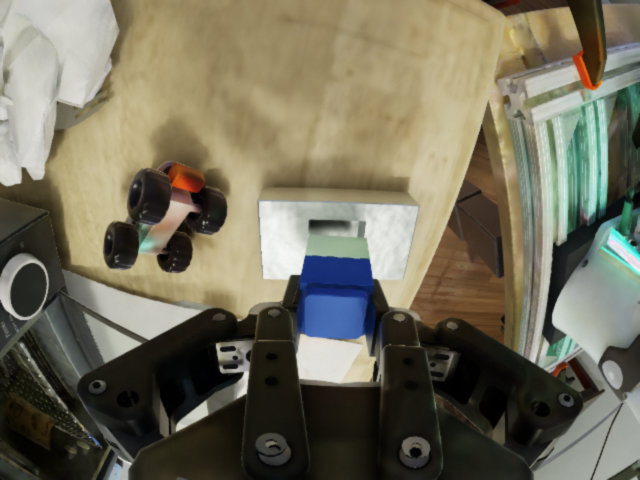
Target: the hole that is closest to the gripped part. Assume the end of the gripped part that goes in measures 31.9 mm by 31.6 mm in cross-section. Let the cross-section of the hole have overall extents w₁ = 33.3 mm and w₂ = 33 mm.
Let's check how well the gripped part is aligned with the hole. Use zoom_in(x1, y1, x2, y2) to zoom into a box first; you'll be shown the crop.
zoom_in(270, 180, 420, 330)
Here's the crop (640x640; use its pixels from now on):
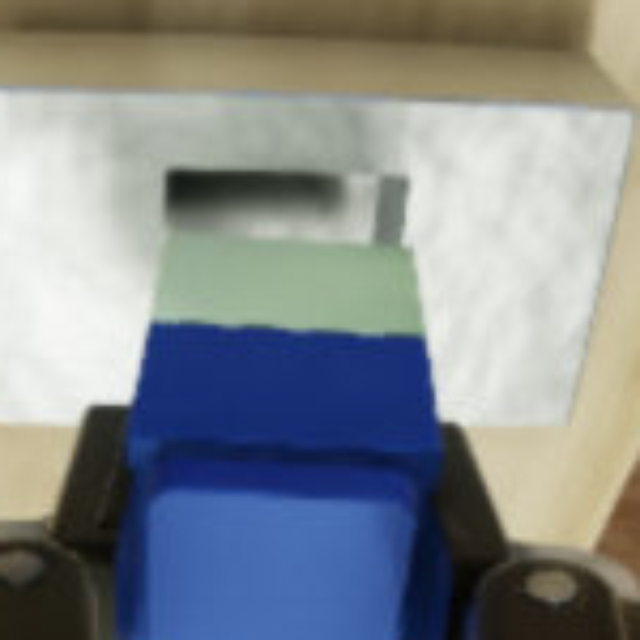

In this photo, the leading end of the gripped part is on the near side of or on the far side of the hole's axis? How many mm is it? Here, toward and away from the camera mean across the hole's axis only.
far side, 3 mm

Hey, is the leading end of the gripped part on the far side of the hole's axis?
yes

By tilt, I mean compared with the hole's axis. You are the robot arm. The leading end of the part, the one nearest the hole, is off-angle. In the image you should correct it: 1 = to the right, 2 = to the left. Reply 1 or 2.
2

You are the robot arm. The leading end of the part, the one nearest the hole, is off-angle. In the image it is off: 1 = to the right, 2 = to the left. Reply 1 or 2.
1

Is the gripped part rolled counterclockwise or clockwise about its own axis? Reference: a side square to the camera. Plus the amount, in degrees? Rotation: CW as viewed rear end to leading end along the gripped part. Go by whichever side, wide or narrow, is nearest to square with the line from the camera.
clockwise, 3 deg

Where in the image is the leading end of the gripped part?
(282, 342)

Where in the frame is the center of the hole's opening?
(280, 279)

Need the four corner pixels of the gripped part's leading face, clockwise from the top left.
(165, 230), (414, 244), (387, 442), (163, 430)

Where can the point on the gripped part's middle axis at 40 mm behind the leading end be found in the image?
(281, 553)

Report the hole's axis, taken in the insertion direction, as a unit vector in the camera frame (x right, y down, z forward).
[-0.05, -0.49, 0.87]

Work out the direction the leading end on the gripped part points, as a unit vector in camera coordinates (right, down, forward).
[0.05, -0.50, 0.87]

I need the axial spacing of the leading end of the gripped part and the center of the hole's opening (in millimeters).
11 mm

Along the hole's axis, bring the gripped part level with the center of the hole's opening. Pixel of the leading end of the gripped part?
(275, 298)

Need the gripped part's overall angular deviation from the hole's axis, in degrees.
6 deg
